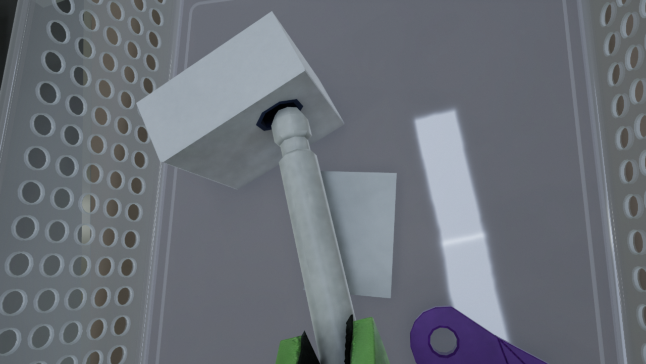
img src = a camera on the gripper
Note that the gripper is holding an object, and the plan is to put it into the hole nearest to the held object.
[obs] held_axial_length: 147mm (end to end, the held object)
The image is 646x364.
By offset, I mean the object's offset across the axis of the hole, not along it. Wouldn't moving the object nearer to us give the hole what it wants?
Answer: No
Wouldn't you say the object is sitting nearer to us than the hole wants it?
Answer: Yes
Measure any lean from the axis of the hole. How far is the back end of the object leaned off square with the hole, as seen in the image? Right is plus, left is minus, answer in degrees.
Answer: -14°
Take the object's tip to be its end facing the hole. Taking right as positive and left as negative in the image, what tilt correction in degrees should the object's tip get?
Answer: -14°
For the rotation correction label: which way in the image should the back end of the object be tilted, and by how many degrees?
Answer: Right, 14°
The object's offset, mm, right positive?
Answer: 2.8 mm
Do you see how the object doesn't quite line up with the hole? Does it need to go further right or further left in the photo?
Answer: It needs to go further left.
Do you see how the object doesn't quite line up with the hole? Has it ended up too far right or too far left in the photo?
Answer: It's ended up too far right.
